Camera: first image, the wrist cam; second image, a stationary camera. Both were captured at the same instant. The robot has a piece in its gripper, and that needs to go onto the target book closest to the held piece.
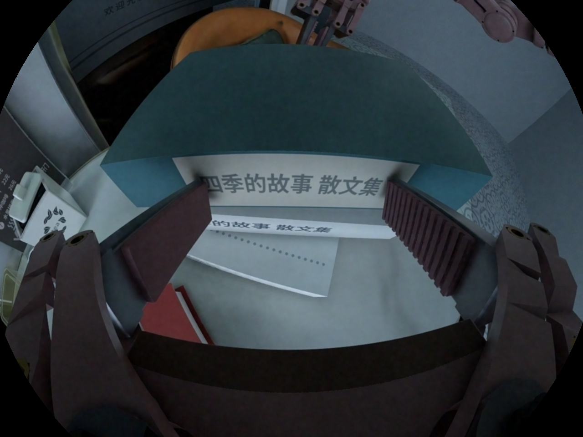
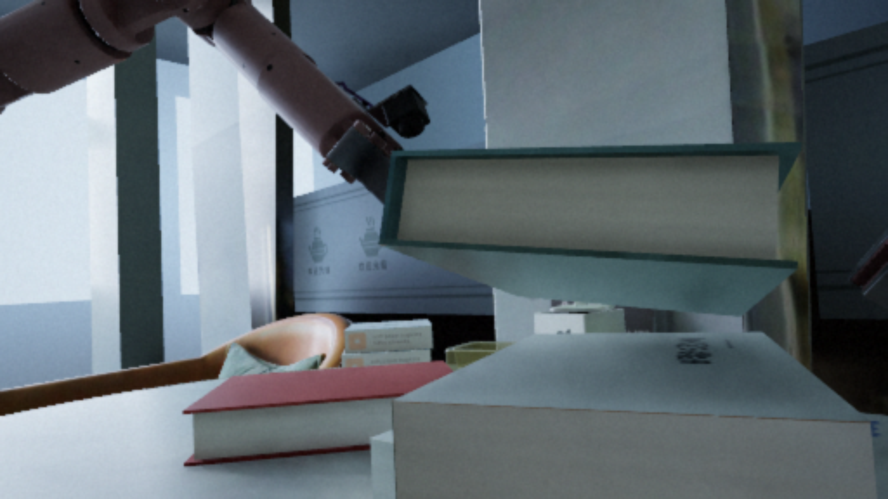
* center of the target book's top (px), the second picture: [625, 357]

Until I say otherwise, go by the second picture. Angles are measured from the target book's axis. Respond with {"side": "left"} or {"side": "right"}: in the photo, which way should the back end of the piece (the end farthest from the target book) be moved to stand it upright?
{"side": "left"}

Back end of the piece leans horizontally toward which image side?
Right

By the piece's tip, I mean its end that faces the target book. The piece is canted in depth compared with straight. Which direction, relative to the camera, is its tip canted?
Toward the camera

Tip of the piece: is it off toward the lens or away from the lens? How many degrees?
Toward the lens, 8°
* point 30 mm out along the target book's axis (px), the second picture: [621, 300]
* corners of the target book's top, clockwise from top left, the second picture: [390, 400], [535, 333], [762, 331], [872, 421]
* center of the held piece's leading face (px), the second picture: [598, 288]
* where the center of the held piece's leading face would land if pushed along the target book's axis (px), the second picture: [603, 356]
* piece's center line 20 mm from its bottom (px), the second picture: [601, 252]
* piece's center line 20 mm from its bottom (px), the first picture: [304, 100]
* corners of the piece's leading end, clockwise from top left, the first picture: [198, 86], [393, 94], [455, 212], [136, 207]
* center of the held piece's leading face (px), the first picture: [301, 122]

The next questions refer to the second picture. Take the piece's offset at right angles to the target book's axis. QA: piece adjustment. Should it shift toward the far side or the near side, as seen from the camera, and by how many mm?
Near side, 2.9 mm

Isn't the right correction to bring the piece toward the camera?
Yes
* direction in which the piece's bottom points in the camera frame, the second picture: [-0.12, 0.98, -0.14]
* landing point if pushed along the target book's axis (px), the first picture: [292, 151]
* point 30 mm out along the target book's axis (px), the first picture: [301, 119]
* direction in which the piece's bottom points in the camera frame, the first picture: [-0.04, 0.47, 0.88]
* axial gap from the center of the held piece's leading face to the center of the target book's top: 36.7 mm

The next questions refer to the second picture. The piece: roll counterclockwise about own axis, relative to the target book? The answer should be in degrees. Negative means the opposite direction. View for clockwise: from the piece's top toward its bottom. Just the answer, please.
-1
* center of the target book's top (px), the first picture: [294, 142]
